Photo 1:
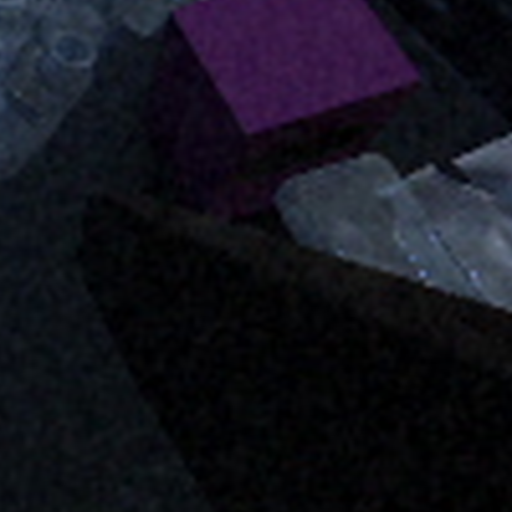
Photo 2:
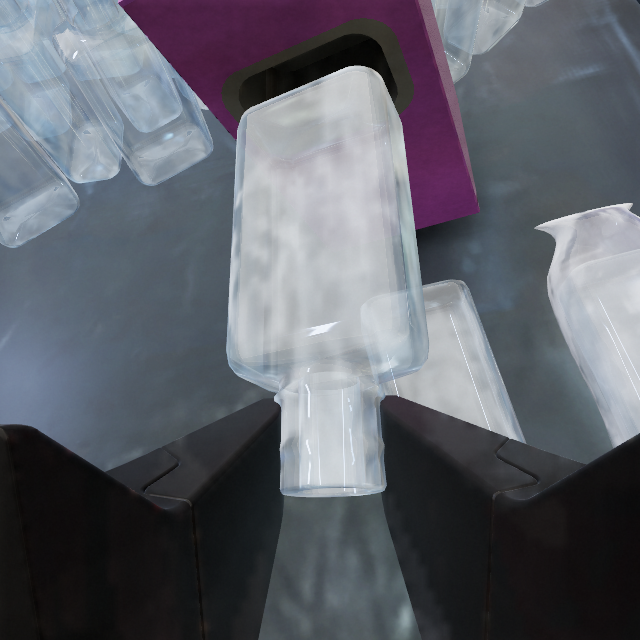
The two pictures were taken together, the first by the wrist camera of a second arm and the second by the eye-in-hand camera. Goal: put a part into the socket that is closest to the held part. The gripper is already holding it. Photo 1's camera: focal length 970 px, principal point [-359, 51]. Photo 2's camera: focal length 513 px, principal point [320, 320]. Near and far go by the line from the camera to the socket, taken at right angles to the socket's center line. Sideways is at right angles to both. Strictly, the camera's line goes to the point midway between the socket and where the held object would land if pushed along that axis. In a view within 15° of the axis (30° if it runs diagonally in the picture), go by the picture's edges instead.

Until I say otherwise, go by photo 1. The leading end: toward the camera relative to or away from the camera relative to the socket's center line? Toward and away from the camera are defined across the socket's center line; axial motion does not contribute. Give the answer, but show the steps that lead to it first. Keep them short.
Photo 1: leading end at [324, 174], socket at [302, 152]
Photo 2: leading end at [319, 119], socket at [318, 96]
Let g be the gap along the axis, d the offset away from photo 1's camera, and s the offset to the right in photo 1
s ≈ 2.1 mm
In photo 1 it looks 9.7 mm out along the axis: 0.97 g + 0.24 d = 9.7
In photo 2 it looks 0.0 mm across the axis (right is positive): 0.68 d + 0.73 s = 0.0
Solving: g = 10.6 mm, d = -2.3 mm
=> Toward

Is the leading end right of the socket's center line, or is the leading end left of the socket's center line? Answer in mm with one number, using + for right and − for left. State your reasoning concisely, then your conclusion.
Leading end at [324, 174], socket at [302, 152]
Gap along the axis ≈ 10.5 mm
Pushed straight in, it lands at [307, 148]
Its miss has a component of 6.6 px right
Scale that way ≈ 3.22 px/mm
Offset = 6.6 / 3.22 = 2.0 mm
=> 2.0

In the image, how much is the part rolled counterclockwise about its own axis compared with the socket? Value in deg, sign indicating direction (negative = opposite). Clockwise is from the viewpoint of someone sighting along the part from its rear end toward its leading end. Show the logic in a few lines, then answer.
Across its leading end, its midline runs from [273, 190] to [376, 158]
Matched to the socket, that would run from [274, 189] to [376, 159]
So it's rolled about 1° counterclockwise
=> 1

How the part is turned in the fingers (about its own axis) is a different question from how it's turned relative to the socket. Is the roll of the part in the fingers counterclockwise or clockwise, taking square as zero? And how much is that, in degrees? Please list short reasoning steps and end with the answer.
Across its leading end, its midline runs from [273, 190] to [376, 158]
Square in the fingers, that would run from [282, 181] to [365, 167]
So it's rolled about 25° counterclockwise
=> Counterclockwise, 25°
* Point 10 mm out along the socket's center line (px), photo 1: [318, 177]
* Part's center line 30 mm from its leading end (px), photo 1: [376, 255]
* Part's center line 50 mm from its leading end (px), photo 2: [326, 318]
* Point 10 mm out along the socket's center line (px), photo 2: [319, 128]
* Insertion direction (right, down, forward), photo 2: [-0.04, -0.91, 0.41]
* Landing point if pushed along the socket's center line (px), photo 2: [317, 86]

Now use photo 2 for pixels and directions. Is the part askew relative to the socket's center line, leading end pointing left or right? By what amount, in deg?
Right, 1°

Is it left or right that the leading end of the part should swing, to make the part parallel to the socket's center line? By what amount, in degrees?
Left, 1°
